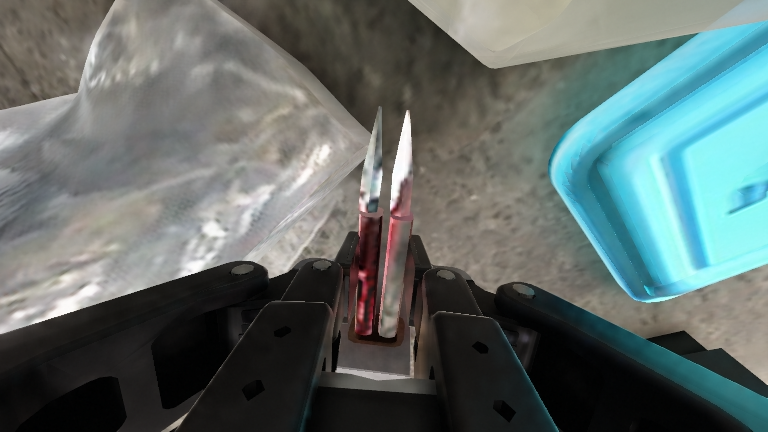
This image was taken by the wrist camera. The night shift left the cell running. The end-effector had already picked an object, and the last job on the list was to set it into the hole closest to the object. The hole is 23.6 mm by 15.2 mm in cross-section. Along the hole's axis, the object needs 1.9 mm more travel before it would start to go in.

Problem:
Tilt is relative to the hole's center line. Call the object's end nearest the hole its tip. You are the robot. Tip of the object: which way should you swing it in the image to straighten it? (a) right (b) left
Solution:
a

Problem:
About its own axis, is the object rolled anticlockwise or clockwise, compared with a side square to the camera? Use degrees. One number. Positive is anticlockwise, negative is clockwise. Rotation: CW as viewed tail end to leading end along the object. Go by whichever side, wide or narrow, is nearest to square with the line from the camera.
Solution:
+1.4

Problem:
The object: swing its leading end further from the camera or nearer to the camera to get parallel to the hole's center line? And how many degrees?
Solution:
5.6 deg further

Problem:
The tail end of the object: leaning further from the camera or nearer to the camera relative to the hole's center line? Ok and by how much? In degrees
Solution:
5.6 deg further

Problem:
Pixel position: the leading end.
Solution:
(376, 325)

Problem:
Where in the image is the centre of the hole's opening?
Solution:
(376, 328)

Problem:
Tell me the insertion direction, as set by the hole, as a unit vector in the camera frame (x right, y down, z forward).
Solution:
[-0.02, 0.89, 0.45]

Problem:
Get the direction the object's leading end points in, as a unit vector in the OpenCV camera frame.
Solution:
[-0.09, 0.93, 0.35]

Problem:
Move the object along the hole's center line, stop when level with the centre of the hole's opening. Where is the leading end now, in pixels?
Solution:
(376, 328)

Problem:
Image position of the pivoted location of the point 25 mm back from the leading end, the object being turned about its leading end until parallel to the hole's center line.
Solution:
(376, 290)

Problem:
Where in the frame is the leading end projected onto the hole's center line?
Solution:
(376, 325)

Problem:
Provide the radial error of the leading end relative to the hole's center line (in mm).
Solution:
0

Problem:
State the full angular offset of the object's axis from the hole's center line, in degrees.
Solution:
6.8
